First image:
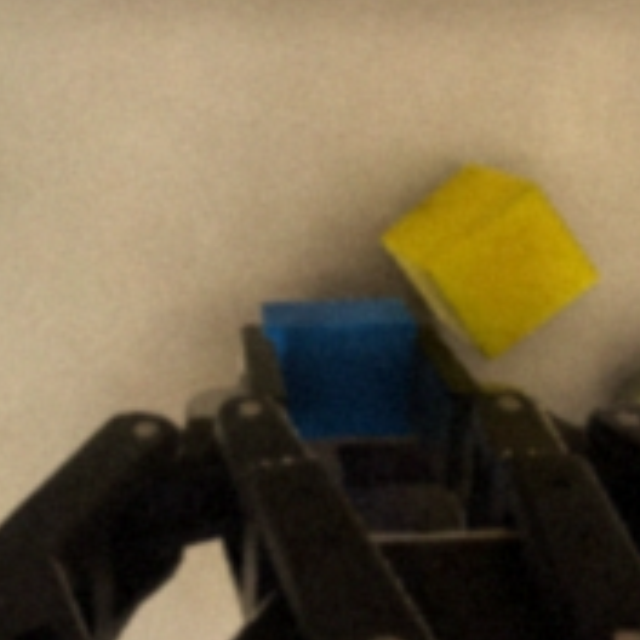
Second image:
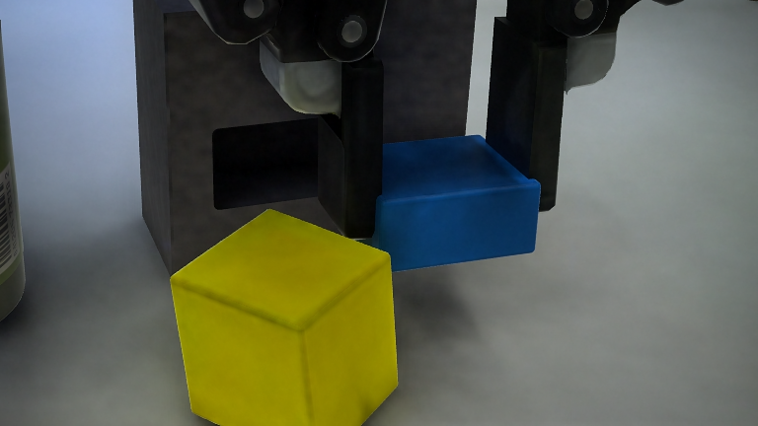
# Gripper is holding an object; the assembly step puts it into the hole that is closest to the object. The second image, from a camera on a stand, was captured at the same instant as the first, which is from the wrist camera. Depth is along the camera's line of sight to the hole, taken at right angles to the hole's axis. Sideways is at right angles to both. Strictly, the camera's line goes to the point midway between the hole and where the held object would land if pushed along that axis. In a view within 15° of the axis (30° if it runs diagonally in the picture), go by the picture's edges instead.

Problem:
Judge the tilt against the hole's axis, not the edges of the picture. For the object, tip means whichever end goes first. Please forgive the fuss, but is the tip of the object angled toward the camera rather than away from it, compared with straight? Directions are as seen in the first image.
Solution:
No
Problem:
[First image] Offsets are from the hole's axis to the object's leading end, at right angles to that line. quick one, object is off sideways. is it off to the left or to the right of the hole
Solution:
to the left
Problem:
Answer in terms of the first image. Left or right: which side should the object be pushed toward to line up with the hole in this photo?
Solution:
right
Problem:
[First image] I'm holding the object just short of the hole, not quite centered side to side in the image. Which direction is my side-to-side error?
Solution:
Leftward.
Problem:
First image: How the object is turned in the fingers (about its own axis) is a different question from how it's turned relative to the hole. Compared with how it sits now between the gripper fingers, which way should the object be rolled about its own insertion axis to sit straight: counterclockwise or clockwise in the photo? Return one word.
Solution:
counterclockwise
